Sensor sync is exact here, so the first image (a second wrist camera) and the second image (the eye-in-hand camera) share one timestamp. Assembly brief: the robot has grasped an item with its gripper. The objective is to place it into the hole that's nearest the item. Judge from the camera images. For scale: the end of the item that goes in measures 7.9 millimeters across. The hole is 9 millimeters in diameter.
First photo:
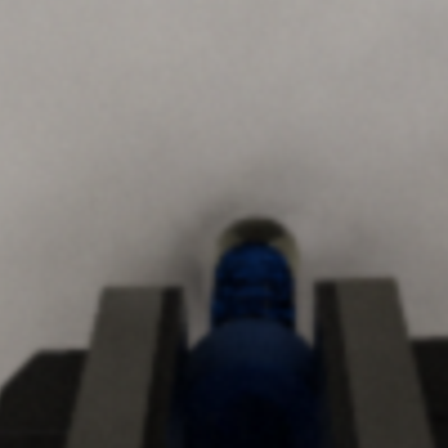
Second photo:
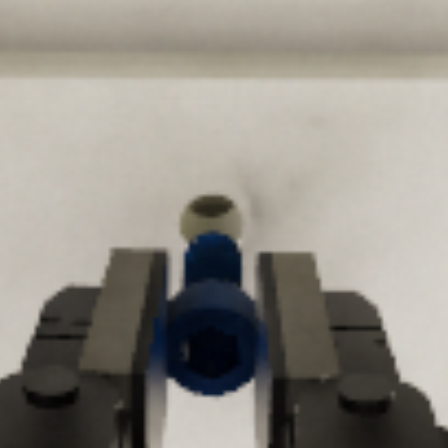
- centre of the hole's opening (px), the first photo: (256, 259)
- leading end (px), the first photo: (253, 277)
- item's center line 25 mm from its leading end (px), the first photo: (251, 415)
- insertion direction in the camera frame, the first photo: [-0.03, -0.20, 0.98]
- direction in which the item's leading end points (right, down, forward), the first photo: [-0.05, -0.19, 0.98]
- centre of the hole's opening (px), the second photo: (211, 224)
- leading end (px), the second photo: (212, 256)
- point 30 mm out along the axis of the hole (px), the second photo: (215, 319)
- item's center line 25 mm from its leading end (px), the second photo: (211, 342)
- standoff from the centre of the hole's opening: 7.6 mm
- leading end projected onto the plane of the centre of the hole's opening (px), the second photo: (211, 234)
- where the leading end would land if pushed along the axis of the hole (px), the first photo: (255, 244)
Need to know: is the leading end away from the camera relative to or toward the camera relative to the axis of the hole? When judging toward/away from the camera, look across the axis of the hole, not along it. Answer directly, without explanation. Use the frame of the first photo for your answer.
toward
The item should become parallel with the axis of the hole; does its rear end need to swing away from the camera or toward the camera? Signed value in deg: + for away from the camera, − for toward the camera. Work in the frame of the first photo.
0
